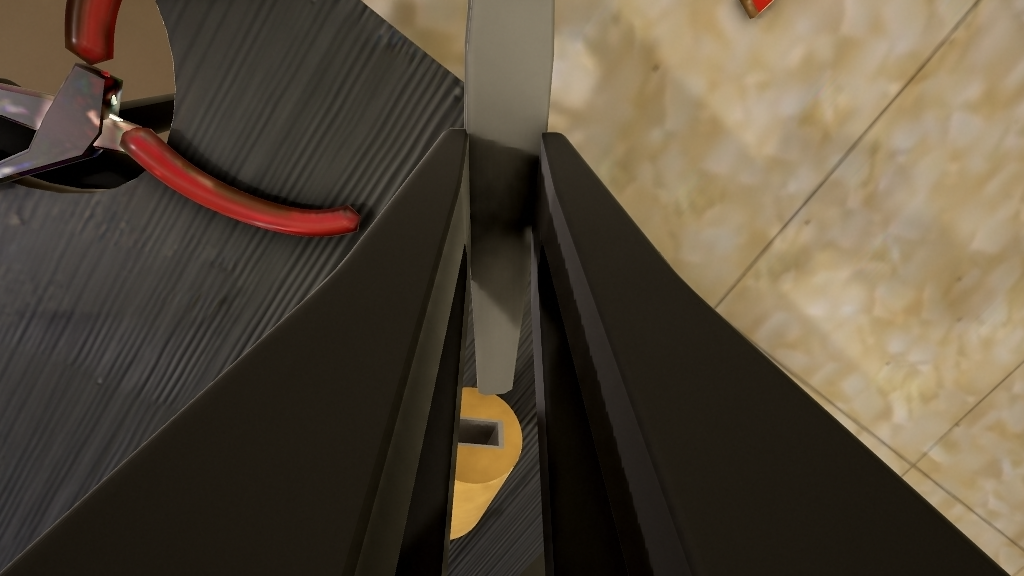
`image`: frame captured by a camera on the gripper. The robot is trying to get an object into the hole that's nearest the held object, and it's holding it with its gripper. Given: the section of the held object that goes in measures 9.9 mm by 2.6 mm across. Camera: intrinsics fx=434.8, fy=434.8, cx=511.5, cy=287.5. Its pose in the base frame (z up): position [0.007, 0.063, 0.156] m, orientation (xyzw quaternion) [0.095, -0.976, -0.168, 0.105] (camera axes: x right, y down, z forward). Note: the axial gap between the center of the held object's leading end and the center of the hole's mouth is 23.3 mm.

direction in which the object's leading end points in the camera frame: [-0.05, 0.72, 0.69]
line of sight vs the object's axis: 33°

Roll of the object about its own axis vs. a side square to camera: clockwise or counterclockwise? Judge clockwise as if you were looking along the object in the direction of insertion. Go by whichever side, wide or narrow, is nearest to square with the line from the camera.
counterclockwise

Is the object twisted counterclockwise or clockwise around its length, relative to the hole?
counterclockwise

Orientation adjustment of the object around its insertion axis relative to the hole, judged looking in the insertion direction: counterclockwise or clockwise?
clockwise
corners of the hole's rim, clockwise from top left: (448, 417), (498, 422), (498, 446), (446, 441)
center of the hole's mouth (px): (473, 431)

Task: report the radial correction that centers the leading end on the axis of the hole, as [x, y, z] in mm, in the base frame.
[0.0, -0.7, -1.6]

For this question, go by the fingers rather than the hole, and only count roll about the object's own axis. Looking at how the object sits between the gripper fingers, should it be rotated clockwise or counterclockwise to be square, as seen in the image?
Clockwise

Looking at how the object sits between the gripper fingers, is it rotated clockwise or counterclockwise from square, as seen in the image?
Counterclockwise
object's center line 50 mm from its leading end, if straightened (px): (573, 219)

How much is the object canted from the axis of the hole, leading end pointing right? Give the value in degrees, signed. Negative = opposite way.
12

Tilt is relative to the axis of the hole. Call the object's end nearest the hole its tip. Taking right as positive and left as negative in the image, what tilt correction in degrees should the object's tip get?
-12°

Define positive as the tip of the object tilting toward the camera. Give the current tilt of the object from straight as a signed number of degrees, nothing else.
-5

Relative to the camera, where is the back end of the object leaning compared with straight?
Toward the camera

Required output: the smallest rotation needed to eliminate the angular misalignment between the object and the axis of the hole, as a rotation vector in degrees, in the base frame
[-1, -5, -12]

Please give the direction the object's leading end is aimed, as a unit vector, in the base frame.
[-0.23, 0.89, -0.40]

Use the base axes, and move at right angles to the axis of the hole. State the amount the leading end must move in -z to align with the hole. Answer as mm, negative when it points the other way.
2

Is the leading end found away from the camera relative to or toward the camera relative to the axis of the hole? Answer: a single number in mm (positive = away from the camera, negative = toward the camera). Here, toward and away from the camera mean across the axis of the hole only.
-2

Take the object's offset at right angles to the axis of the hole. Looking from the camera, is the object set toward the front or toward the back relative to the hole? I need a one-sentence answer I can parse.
It is set toward the front.
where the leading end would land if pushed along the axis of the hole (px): (473, 437)
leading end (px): (494, 391)
